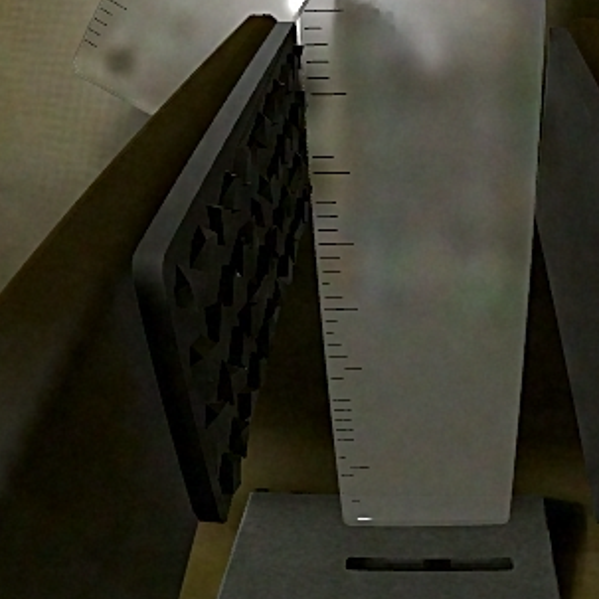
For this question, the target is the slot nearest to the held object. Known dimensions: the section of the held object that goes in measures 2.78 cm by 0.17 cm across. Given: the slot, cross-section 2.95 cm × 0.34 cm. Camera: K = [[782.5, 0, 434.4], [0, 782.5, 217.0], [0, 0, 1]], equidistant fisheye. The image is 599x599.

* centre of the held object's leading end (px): (425, 525)
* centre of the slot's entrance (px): (429, 564)
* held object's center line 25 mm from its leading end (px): (424, 417)
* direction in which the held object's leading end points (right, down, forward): [0.00, 0.89, 0.46]
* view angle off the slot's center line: 46°
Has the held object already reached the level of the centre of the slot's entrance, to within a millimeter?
no
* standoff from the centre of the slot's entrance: 9.8 mm
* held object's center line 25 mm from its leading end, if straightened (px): (423, 402)
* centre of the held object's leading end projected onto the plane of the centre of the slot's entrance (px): (425, 565)
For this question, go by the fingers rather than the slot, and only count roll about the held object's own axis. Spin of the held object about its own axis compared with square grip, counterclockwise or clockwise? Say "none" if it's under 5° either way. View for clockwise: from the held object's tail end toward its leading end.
none
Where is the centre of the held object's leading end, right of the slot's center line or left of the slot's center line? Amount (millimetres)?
0.6 mm left
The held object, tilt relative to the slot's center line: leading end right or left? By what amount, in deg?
0°
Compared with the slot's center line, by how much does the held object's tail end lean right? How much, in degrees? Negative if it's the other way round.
0
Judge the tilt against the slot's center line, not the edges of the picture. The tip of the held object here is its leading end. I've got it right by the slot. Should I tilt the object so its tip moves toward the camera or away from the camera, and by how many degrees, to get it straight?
Tip toward the camera, 9°
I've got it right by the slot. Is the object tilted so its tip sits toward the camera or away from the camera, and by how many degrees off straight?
Tip away from the camera, 9°
